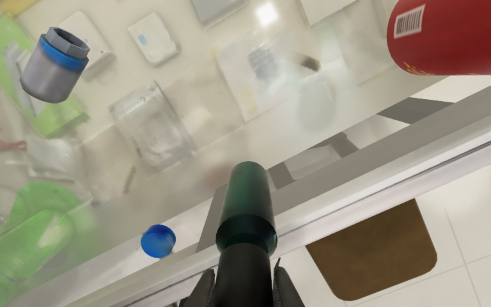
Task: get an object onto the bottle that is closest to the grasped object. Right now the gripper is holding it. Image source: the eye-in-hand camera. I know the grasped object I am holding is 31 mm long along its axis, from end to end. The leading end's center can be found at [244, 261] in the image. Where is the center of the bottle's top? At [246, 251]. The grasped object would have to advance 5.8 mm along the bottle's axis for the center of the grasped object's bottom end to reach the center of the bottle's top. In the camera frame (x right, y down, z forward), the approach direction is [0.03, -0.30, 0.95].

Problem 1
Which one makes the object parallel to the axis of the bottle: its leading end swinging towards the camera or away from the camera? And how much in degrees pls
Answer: 8° away
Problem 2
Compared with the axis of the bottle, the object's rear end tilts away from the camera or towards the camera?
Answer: Away
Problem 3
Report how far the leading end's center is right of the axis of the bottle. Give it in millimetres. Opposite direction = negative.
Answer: -0.5
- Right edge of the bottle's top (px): [269, 252]
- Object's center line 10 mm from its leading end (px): [243, 284]
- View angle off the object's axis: 50°
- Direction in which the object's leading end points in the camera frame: [0.03, -0.43, 0.90]
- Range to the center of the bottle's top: 11.2 cm
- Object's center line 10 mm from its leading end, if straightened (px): [243, 281]
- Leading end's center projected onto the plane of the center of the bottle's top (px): [244, 251]
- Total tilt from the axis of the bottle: 8°
